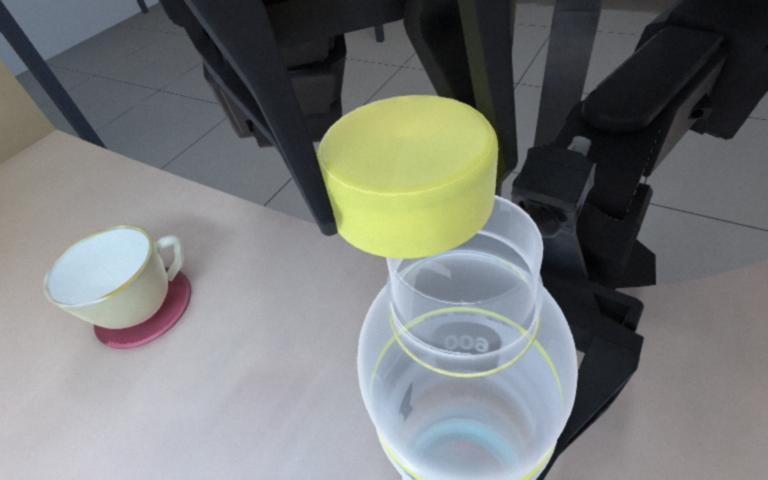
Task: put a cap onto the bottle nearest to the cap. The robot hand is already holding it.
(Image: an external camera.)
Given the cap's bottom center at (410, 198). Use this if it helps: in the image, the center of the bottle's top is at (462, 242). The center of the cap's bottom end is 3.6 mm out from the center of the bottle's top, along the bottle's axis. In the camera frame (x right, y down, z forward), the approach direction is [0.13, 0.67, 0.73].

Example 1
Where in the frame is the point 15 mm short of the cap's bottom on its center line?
(405, 149)
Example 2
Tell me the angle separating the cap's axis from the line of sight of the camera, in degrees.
49°
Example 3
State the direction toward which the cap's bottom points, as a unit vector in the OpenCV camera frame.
[0.12, 0.69, 0.71]
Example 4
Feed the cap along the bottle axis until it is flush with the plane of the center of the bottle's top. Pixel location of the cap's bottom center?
(411, 208)
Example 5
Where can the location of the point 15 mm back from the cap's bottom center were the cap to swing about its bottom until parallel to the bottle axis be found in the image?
(405, 150)
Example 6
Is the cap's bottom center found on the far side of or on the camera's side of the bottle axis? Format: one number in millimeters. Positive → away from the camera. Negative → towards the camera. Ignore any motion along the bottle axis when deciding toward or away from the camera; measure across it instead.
12.6
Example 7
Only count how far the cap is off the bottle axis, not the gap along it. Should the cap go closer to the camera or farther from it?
Closer
